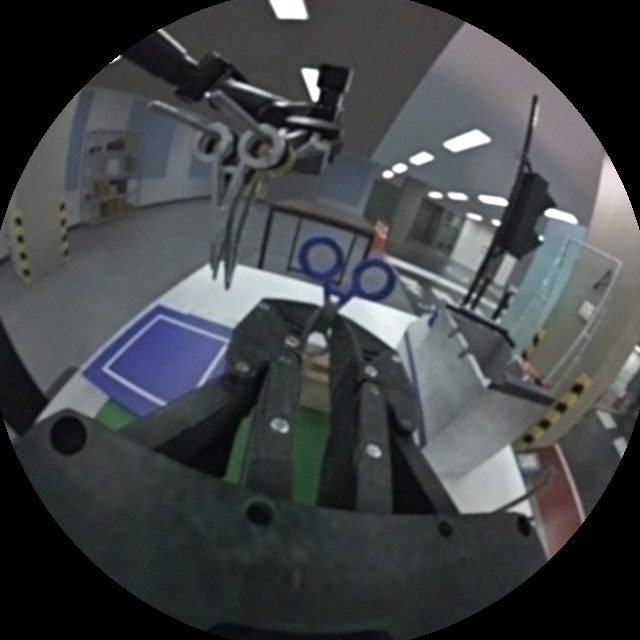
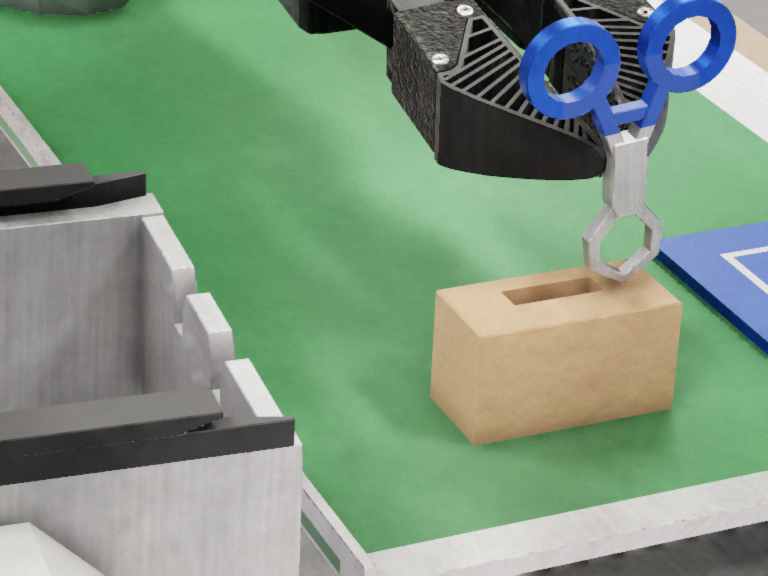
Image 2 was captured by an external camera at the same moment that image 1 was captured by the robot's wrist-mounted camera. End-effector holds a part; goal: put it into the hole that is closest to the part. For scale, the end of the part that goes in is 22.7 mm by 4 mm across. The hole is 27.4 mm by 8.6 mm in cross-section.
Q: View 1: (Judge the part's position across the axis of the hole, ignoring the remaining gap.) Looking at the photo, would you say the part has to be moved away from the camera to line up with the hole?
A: No
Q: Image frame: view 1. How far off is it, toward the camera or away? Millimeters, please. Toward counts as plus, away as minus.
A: -4.3 mm
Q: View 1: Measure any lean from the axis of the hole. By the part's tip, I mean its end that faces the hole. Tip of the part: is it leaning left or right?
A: Left.
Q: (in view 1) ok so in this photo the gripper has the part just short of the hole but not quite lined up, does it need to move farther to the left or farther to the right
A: farther to the right
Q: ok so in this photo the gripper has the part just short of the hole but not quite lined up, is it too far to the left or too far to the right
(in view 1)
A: too far to the left
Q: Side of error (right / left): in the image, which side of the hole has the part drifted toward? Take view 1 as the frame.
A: Left
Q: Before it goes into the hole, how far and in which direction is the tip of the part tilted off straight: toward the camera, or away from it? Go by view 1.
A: 4° toward the camera
